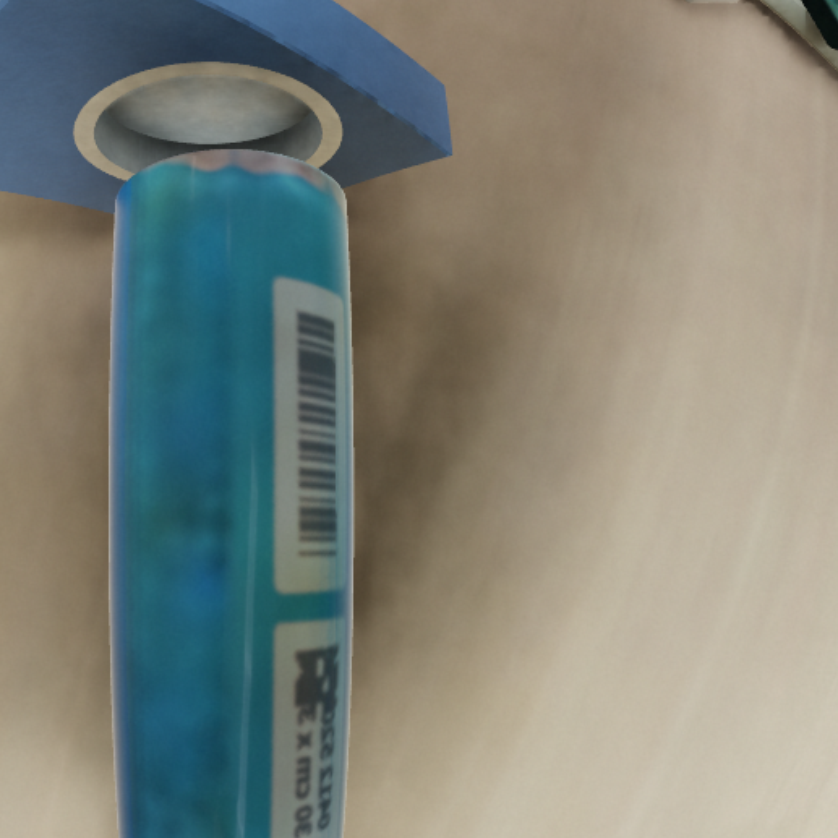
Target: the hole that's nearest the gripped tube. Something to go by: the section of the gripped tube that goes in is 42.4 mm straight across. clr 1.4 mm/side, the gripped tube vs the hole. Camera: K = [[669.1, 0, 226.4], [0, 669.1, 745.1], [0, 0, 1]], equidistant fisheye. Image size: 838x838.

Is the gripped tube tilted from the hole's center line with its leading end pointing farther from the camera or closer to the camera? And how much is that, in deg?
0 degrees
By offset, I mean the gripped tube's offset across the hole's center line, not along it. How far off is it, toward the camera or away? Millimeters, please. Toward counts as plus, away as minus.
+5.8 mm
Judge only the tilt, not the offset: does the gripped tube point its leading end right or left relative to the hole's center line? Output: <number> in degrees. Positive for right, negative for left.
0
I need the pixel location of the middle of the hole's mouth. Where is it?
(208, 136)
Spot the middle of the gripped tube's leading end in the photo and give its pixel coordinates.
(230, 200)
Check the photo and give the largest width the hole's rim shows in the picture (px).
228 px
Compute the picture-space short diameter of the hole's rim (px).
110 px
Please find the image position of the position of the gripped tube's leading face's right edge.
(344, 205)
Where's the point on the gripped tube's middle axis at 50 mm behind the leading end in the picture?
(231, 446)
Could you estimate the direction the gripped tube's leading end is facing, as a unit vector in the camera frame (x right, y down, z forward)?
[0.00, -0.94, -0.33]
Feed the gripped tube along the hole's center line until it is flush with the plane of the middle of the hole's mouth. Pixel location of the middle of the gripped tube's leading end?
(231, 122)
